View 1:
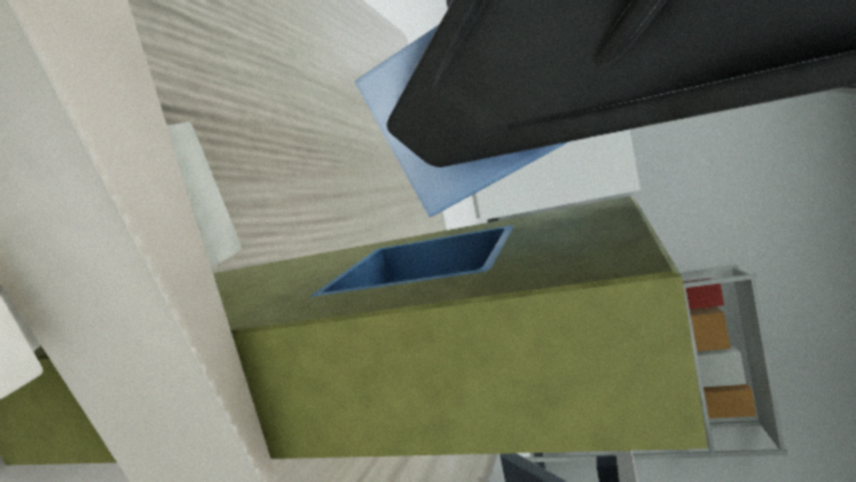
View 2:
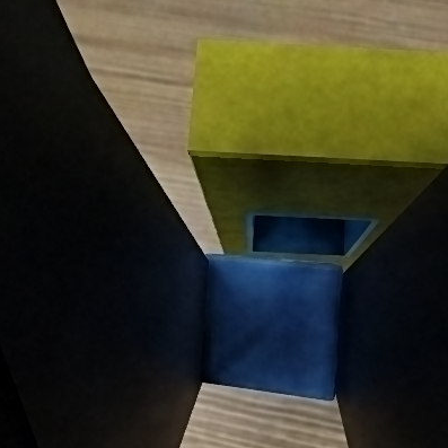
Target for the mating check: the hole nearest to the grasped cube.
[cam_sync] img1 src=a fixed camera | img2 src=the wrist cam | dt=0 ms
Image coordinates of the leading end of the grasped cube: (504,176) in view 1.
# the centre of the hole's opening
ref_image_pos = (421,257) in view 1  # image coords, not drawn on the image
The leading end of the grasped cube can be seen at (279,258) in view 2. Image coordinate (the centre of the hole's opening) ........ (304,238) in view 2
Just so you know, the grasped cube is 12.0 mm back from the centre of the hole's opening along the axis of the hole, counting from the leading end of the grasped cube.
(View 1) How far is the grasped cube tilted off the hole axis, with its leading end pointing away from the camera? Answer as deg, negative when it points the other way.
-6

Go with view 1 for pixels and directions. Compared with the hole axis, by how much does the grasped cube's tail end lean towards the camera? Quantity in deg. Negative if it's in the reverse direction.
-6

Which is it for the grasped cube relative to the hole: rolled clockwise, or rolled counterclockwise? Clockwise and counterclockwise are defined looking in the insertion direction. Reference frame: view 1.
Counterclockwise

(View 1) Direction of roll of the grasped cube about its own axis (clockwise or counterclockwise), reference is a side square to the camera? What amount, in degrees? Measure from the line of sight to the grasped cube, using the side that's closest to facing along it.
Clockwise, 2 degrees

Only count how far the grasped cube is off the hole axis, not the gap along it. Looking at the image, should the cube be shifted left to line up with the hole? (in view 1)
Yes

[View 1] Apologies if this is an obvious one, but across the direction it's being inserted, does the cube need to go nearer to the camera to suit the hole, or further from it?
nearer

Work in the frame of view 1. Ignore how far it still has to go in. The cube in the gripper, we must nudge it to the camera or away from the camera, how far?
To the camera, 2 mm.

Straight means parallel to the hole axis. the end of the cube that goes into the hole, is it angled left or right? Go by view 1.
right

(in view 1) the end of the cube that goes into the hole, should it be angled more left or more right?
left

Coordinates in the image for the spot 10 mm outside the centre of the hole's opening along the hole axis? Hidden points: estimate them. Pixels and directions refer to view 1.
(409,210)

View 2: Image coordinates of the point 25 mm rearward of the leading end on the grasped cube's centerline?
(271,359)

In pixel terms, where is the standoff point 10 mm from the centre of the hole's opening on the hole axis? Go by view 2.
(303,271)

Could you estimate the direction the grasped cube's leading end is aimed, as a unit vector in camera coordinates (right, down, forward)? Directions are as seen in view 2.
[0.07, -0.99, -0.10]

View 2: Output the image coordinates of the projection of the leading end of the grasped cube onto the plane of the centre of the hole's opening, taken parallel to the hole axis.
(281,211)

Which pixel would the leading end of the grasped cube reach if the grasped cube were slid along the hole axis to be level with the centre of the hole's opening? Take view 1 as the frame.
(516,232)

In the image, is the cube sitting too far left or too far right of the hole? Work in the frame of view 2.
Left

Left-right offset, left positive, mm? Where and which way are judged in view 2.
6 mm

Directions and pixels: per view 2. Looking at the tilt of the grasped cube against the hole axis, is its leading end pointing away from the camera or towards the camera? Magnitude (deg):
Towards, 16 degrees

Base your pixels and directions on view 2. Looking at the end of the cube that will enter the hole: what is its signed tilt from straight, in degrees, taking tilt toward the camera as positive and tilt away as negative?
16°
